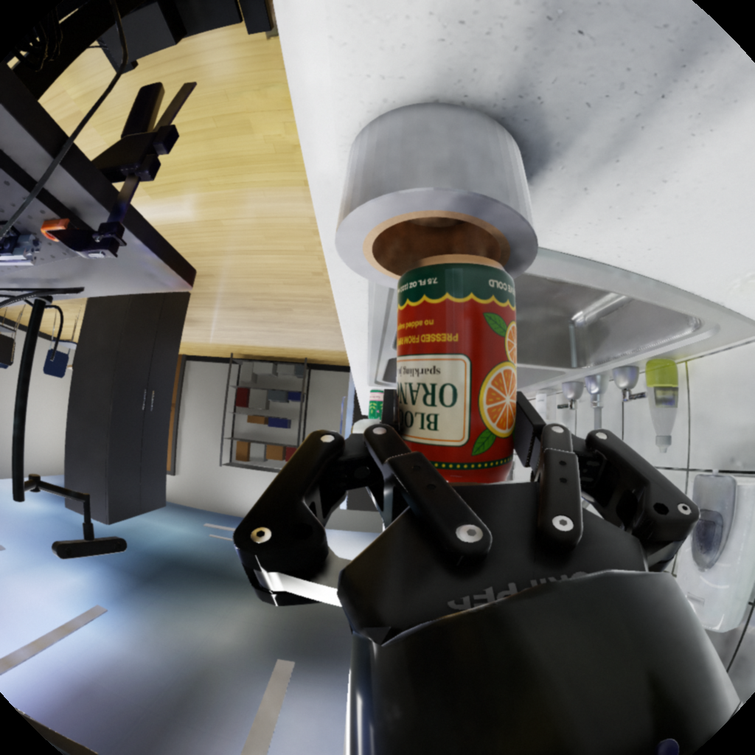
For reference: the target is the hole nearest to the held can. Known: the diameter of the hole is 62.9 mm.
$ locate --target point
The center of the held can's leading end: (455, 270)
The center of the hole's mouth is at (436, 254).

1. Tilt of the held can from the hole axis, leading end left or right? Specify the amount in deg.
left, 1 degree

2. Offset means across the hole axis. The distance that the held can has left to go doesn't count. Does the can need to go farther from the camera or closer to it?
Closer to the camera, by 5.7 mm.

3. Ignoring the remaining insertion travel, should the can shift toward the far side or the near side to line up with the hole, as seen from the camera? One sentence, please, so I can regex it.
It should shift toward the near side.

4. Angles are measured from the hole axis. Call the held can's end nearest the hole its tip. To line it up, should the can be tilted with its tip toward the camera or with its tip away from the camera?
Tilt it 10° with its tip away from the camera.

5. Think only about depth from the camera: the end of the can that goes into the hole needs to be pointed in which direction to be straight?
Away from the camera

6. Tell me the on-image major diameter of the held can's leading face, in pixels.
98 px

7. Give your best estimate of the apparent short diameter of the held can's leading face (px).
31 px

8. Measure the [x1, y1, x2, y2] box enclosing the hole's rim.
[372, 217, 500, 282]

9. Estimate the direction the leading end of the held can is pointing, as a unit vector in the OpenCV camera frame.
[0.02, -1.00, 0.00]

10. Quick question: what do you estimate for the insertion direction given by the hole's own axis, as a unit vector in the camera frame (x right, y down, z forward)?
[0.07, -0.98, 0.16]

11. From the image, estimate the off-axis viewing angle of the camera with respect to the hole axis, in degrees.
60 degrees

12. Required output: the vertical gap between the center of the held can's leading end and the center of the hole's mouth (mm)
5.5 mm

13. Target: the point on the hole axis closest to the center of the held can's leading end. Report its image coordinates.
(436, 264)

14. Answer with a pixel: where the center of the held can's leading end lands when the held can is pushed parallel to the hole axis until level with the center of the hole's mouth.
(455, 260)
